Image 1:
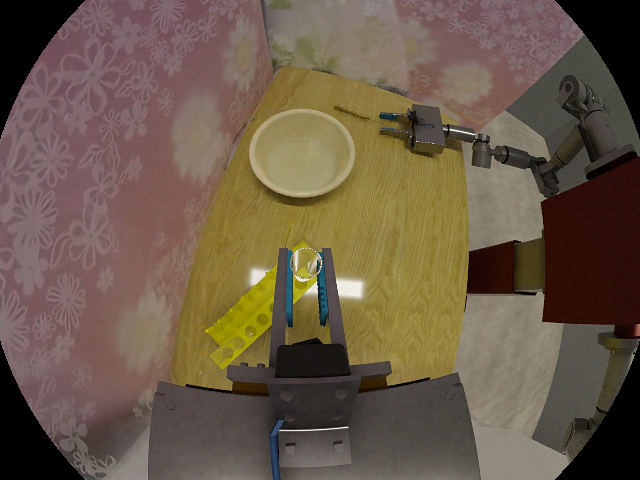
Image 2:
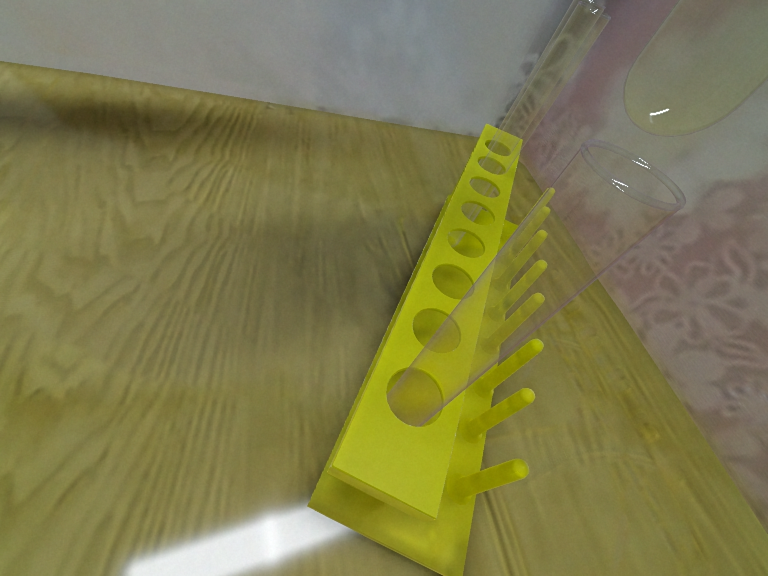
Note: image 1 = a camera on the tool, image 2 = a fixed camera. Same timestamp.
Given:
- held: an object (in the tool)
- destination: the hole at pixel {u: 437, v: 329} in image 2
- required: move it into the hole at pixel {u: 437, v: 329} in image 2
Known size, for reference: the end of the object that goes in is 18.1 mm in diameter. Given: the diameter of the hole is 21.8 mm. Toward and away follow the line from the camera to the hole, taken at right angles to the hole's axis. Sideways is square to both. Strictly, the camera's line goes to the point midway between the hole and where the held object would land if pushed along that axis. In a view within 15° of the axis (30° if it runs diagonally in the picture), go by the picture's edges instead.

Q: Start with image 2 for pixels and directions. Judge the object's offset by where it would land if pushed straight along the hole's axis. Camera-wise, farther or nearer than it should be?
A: Nearer

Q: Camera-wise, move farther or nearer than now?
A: Farther

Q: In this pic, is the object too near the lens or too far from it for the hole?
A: Too near

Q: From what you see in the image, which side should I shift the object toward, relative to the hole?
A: The left

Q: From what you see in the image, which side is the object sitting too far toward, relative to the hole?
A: The right
